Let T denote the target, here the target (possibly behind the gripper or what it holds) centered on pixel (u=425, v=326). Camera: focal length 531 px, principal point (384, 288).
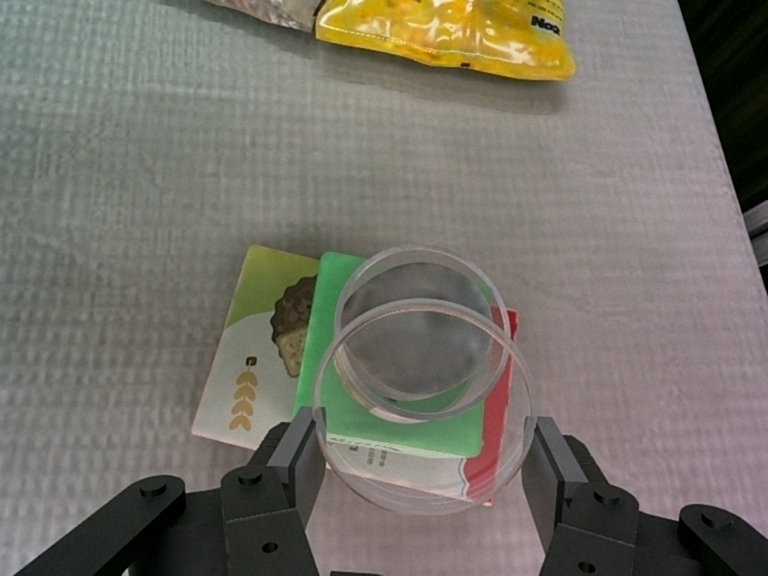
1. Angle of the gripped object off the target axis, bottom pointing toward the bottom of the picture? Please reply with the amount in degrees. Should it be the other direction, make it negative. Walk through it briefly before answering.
Bottom at (422, 400)
10 mm back along its center line: (424, 386)
If it were straight, that would be at (430, 396)
The difference has a component of 10.7 px toward the top of the picture
At about 3.74 px/mm, that's 10.7 / 3.74 = 2.9 mm
Its back end leans asin(2.9 / 10) = 17° that way, so its bottom points toward the bottom of the picture
So: 17
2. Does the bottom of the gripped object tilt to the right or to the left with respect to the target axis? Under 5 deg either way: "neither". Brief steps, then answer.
Bottom at (422, 400)
10 mm back along its center line: (424, 386)
If it were straight, that would be at (430, 396)
The difference has a component of 6.0 px to the left
At about 3.62 px/mm, that's 6.0 / 3.62 = 1.7 mm
Its back end leans asin(1.7 / 10) = 10° that way, so its bottom points to the right
So: Right
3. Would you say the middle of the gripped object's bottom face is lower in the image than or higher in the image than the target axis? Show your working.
Bottom at (422, 400), target at (425, 326)
Gap along the axis ≈ 13.1 mm
Pushed straight on, it lands at (413, 405)
Its miss has a component of 78.6 px toward the bottom of the picture
Scale that way ≈ 3.13 px/mm
Offset = 78.6 / 3.13 = 25.1 mm
So: Lower
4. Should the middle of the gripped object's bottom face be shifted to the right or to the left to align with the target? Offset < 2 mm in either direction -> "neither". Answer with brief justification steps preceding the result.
Bottom at (422, 400), target at (425, 326)
Gap along the axis ≈ 13.1 mm
Pushed straight on, it lands at (413, 405)
Its miss has a component of 13.1 px to the left
Scale that way ≈ 3.08 px/mm
Offset = 13.1 / 3.08 = 4.3 mm
So: Right
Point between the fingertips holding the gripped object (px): (423, 445)
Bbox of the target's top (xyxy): [334, 242, 512, 419]
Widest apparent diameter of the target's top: 183 px
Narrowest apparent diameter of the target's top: 172 px
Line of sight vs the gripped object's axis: 23 deg
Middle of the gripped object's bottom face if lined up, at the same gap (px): (434, 316)
